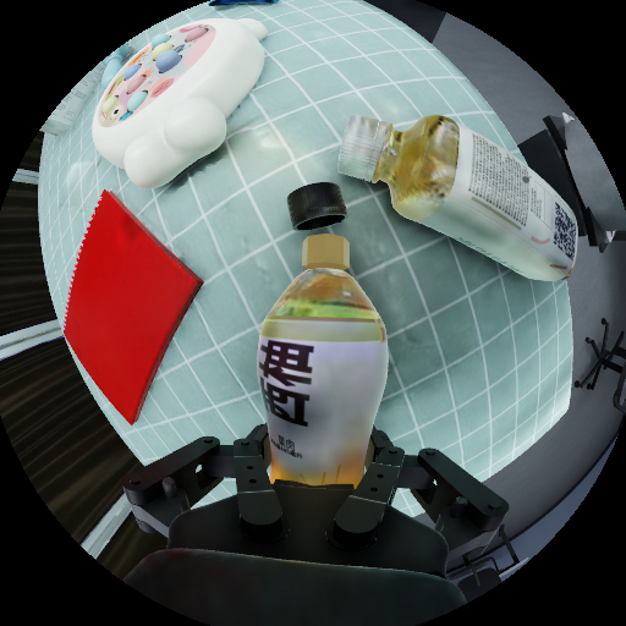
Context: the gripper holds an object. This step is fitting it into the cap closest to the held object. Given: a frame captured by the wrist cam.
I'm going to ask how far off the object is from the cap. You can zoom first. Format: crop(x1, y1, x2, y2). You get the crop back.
crop(250, 190, 460, 400)
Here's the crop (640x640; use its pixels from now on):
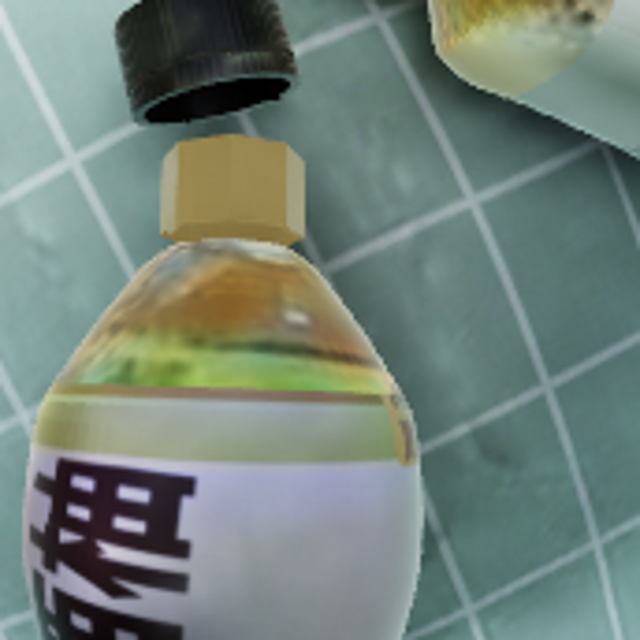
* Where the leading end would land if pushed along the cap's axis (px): (219, 103)
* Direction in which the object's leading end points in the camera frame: [0.03, -1.00, 0.03]
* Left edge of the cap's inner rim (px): (143, 119)
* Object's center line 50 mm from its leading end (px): (225, 440)
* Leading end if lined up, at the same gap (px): (231, 158)
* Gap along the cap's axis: 11 mm
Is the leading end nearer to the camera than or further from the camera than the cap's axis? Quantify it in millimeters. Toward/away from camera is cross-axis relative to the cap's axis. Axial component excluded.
Can't tell exactly from this view: somewhere between 7 mm nearer and 6 mm further. A closer look or another angle would help.
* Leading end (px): (233, 159)
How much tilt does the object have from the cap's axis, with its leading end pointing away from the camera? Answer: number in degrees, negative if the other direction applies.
12
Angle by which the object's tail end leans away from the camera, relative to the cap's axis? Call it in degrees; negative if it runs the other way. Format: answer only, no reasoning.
-12
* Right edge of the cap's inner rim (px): (291, 85)
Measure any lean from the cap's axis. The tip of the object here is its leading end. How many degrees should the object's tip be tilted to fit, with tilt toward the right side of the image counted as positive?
-14°
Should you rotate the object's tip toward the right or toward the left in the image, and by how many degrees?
Toward the left, 14°
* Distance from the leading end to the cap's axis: 3 mm
